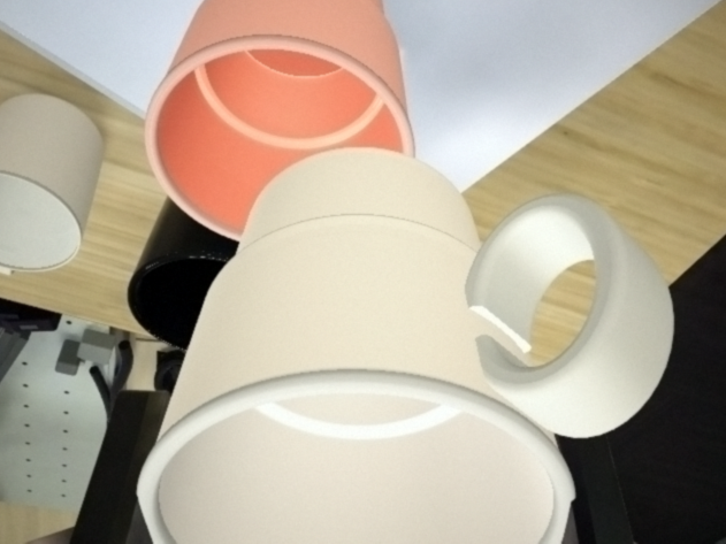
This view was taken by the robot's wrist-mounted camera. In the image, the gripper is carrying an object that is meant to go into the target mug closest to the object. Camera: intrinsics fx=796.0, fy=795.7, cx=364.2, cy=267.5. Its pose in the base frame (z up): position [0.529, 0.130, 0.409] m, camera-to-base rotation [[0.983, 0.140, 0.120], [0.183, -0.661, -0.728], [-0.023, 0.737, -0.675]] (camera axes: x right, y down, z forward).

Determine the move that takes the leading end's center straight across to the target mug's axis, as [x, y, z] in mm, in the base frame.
[-18.8, -4.9, 0.0]
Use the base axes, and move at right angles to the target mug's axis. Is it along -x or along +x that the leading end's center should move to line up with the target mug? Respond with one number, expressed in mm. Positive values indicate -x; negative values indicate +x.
18.8
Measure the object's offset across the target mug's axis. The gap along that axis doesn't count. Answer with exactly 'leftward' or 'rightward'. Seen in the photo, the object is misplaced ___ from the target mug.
rightward
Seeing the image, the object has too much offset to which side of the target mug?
The right
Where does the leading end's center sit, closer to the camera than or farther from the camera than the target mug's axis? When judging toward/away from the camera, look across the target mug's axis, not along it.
Closer
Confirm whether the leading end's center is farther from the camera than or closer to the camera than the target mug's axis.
Closer
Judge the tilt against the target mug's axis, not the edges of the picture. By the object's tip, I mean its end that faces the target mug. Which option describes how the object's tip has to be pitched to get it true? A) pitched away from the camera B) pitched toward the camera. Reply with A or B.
B
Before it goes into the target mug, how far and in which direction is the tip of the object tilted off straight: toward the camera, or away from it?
7° away from the camera
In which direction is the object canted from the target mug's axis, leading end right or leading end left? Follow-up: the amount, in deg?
0°
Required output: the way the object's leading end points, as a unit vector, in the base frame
[0.01, -0.13, -0.99]
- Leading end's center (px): [360, 240]
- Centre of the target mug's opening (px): [280, 158]
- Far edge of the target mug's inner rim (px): [276, 243]
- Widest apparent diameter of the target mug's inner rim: 249 px
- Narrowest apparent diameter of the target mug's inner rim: 190 px
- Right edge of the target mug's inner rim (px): [403, 170]
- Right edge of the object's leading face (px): [471, 250]
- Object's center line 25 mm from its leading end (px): [359, 325]
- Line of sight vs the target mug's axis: 40°
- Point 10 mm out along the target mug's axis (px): [276, 187]
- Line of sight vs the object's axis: 38°
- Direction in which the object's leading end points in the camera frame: [0.01, -0.65, 0.76]
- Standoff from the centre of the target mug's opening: 27.5 mm
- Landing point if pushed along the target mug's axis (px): [363, 154]
